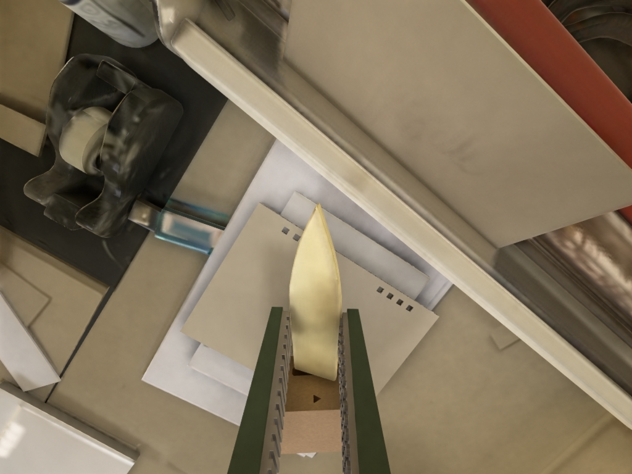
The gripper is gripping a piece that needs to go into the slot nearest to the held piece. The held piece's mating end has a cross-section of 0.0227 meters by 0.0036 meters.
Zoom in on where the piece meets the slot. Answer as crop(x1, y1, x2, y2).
crop(190, 190, 390, 390)
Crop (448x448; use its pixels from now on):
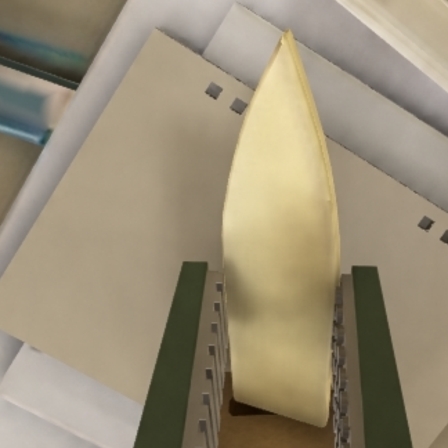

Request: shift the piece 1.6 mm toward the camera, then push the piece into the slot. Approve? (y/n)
No. That move goes the wrong way. Swing the piece's tail end 4° away from the camera, pivoting on its leading end. Roll it 20° counterclockwise, as seen from its tail end. Move the piece 1.6 mm away from the camera. Then push it straight in.

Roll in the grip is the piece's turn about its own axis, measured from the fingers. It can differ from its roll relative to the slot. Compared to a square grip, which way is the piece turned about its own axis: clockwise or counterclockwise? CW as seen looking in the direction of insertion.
Clockwise

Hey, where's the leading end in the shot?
x=280, y=409

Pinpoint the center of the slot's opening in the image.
x=280, y=404

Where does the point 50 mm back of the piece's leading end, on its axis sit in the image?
x=280, y=260

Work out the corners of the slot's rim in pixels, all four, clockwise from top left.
x=229, y=397, x=330, y=393, x=332, y=412, x=228, y=416

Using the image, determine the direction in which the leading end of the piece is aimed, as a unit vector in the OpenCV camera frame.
[0.00, 0.83, 0.56]

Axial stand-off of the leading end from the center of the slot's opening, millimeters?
0.6 mm

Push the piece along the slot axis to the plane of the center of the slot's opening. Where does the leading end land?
x=280, y=410
